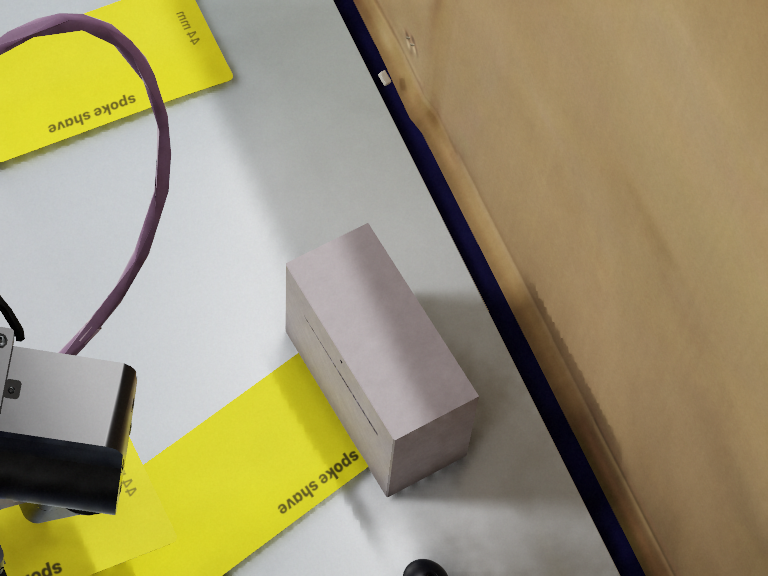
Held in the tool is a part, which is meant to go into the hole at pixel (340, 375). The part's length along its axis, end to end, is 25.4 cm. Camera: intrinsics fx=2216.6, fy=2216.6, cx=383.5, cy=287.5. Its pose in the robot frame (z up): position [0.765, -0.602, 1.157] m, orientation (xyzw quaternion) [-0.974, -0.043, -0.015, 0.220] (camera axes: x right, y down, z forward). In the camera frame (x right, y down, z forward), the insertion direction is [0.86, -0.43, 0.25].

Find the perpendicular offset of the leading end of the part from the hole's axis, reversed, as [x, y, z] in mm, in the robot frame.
[-4.0, 5.9, -18.3]

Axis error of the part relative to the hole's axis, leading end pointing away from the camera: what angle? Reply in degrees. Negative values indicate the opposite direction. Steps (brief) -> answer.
If it were straight, the part would be seen about 83° from end-on
It's seen about 78° from end-on
Its rear end leans 83 - 78 = 5° nearer to the camera, so its leading end points further from the camera
=> +5

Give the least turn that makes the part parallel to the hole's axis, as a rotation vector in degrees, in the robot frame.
[4, -6, 4]

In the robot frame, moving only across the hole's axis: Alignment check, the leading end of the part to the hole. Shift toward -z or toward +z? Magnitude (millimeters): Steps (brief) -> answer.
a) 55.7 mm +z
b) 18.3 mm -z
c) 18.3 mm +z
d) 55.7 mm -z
Move toward the bottom of the picture ≈ -0.6 mm, along [0.53, -0.78, -0.34]
Move further from the camera ≈ 19.7 mm, along [-0.19, 0.28, -0.94]
z: -0.6 × -0.34 + 19.7 × -0.94 = -18.3 mm
=> b

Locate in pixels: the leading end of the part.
(147, 474)

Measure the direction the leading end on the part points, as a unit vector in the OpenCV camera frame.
[0.88, -0.33, 0.34]

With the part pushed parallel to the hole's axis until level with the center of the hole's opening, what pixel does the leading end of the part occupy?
(348, 372)

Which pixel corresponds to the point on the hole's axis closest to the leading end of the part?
(142, 476)
